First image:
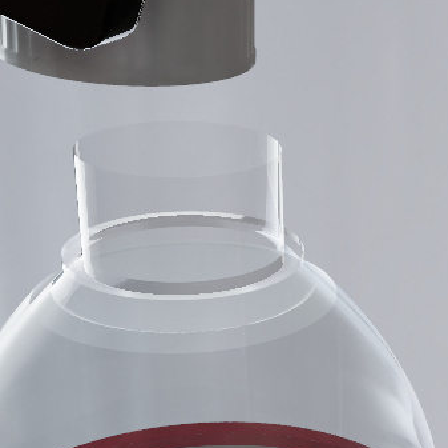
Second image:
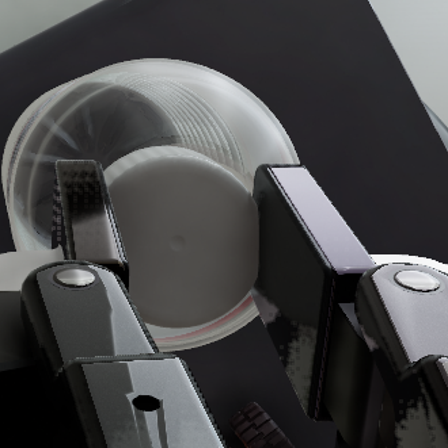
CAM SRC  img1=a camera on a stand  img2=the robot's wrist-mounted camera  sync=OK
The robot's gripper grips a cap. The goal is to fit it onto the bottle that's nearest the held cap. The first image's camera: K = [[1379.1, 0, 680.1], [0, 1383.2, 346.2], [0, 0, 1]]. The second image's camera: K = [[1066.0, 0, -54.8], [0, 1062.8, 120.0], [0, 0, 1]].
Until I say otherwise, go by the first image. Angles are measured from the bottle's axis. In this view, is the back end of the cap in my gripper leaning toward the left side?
No
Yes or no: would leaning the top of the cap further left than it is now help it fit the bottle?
yes
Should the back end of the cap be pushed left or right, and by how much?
Left, 2.0°
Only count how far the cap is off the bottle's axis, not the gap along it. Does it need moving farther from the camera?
Yes.
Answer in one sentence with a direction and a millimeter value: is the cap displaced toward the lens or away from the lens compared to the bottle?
It is displaced 6.3 mm toward the lens.
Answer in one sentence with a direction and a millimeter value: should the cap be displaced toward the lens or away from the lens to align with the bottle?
It should be displaced 6.3 mm away from the lens.
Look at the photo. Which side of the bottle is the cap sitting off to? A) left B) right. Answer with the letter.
A
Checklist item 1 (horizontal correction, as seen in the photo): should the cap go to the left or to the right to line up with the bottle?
Right
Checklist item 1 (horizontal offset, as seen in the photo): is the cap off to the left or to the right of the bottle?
Left
